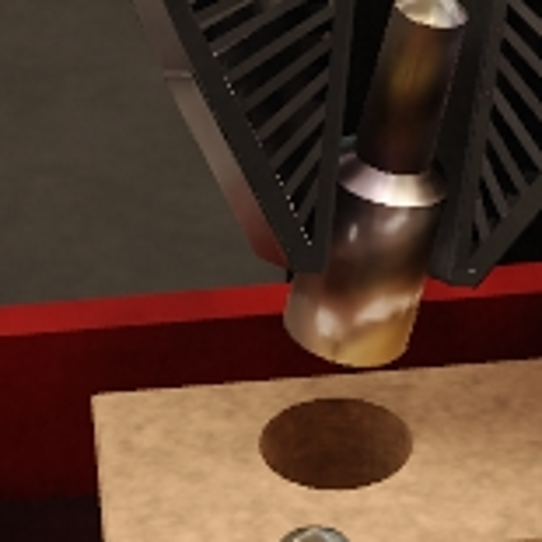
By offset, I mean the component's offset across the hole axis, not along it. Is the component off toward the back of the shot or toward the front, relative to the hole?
Toward the back

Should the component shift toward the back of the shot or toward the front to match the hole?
Toward the front

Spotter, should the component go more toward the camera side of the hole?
Yes

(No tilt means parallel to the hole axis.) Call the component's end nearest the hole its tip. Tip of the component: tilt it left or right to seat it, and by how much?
Right by 13°

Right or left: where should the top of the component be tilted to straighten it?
left

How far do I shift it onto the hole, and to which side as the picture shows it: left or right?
1.2 mm to the left
